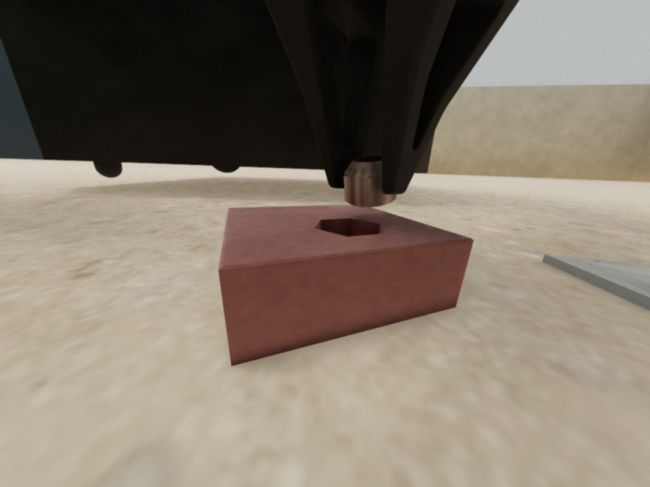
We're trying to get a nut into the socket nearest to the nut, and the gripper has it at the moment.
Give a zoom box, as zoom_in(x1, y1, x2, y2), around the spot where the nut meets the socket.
zoom_in(280, 110, 470, 300)
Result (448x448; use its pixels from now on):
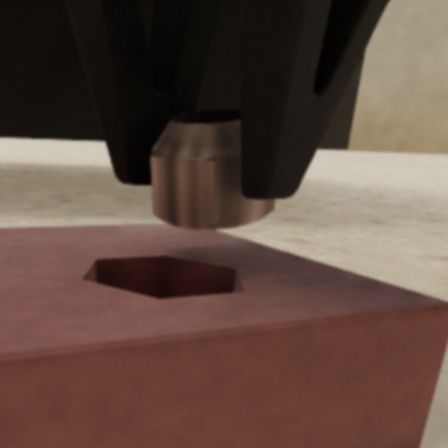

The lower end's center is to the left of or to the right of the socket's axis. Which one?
right

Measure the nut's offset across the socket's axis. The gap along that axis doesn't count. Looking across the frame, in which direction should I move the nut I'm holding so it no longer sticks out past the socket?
To the left.

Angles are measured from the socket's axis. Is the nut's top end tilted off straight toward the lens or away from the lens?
Toward the lens, 11 degrees.

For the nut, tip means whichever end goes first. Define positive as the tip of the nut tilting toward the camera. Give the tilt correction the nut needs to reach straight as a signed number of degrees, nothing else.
11

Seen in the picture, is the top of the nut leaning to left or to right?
left

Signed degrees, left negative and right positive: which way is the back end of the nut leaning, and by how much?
-5°

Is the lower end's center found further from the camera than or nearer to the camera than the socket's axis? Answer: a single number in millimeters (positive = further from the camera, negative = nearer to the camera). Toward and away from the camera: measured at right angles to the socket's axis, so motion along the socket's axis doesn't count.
+13.2
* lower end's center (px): (211, 211)
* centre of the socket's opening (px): (163, 273)
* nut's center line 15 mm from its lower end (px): (212, 119)
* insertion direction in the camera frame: [-0.03, 0.95, 0.32]
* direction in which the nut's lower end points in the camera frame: [0.09, 0.87, 0.48]
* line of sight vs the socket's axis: 76°
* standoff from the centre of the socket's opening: 8.4 mm
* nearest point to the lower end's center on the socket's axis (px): (167, 219)
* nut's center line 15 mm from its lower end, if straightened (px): (220, 118)
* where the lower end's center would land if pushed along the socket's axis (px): (206, 258)
